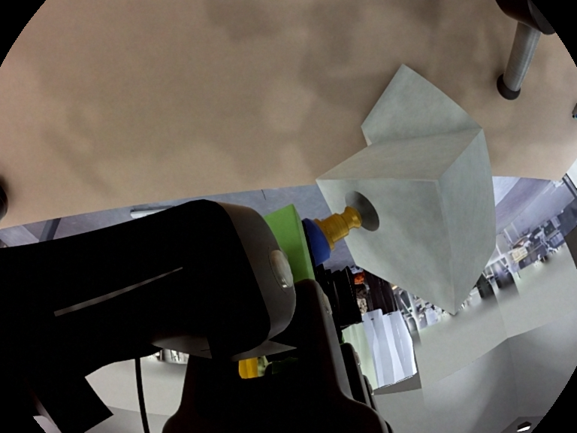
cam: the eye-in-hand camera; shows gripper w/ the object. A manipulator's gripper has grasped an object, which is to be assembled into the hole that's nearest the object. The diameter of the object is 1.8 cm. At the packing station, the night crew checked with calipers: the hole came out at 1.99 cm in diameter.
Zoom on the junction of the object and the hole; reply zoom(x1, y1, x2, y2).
zoom(310, 140, 440, 270)
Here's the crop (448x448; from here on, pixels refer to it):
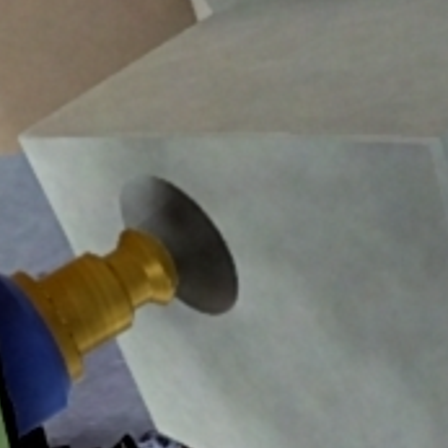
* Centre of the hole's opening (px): [176, 246]
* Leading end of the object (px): [159, 258]
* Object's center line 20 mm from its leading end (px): [12, 347]
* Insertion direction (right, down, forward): [0.81, -0.54, 0.23]
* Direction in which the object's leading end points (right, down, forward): [0.87, -0.48, 0.11]
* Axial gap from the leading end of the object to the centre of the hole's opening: 0.40 cm
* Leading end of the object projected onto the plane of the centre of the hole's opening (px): [182, 240]
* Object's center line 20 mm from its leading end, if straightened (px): [25, 360]
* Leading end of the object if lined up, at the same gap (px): [153, 264]

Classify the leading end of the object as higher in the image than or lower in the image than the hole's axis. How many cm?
Higher, 0.01 cm

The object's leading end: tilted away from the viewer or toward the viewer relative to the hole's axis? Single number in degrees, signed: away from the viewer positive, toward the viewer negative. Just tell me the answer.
-6

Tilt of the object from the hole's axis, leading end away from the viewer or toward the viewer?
Toward

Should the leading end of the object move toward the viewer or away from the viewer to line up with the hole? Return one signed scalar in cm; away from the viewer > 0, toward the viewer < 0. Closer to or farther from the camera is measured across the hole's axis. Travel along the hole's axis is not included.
0.21

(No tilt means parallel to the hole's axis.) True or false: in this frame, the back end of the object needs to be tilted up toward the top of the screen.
False
